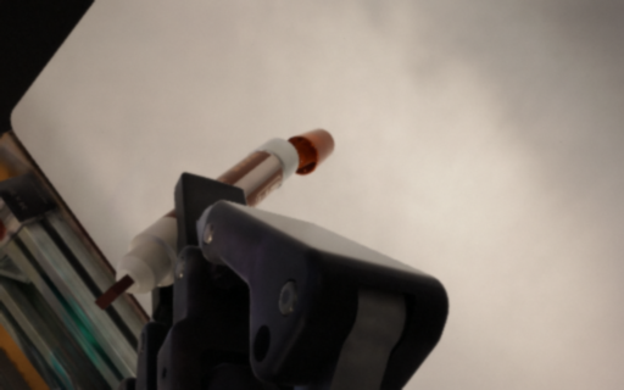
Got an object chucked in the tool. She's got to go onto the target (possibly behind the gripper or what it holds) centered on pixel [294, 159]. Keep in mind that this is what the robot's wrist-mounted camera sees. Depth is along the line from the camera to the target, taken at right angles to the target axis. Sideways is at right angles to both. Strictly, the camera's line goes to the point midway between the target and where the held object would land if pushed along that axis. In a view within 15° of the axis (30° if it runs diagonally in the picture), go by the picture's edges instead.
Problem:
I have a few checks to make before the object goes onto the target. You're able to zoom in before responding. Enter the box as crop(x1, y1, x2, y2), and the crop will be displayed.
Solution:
crop(210, 80, 340, 210)
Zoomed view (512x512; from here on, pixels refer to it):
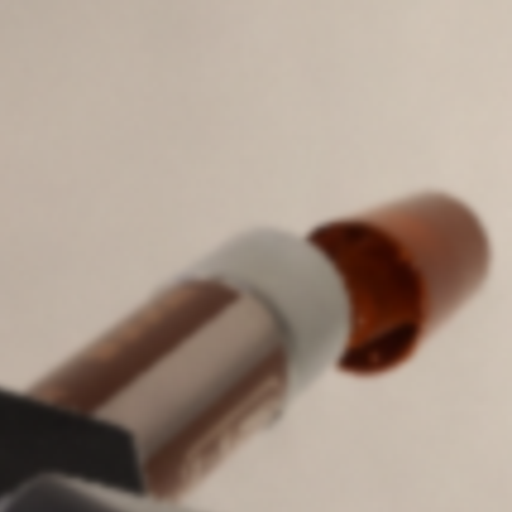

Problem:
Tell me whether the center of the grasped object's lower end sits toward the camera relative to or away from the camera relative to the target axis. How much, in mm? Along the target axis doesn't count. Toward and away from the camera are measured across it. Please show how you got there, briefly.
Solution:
Leading end at (274, 307), target at (333, 311)
Gap along the axis ≈ 10.2 mm
Pushed straight on, it lands at (316, 283)
Its miss has a component of 0.9 px away from the camera
Scale that way ≈ 7.77 px/mm
Offset = 0.9 / 7.77 = 0.1 mm
Answer: Away, 0.1 mm

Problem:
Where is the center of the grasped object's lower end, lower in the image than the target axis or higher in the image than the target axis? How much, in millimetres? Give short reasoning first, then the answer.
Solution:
Leading end at (274, 307), target at (333, 311)
Gap along the axis ≈ 10.2 mm
Pushed straight on, it lands at (316, 283)
Its miss has a component of 33.3 px up in the image
Scale that way ≈ 9.09 px/mm
Offset = 33.3 / 9.09 = 3.7 mm
Answer: Higher, 3.7 mm

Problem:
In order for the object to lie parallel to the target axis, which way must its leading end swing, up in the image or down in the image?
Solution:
Down

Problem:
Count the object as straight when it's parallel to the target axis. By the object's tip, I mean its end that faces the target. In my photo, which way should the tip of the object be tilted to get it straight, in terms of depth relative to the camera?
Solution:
Toward the camera

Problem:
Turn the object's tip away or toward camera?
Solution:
toward
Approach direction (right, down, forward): [0.41, -0.32, 0.86]
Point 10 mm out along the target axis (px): (293, 336)
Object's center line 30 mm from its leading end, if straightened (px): (130, 389)
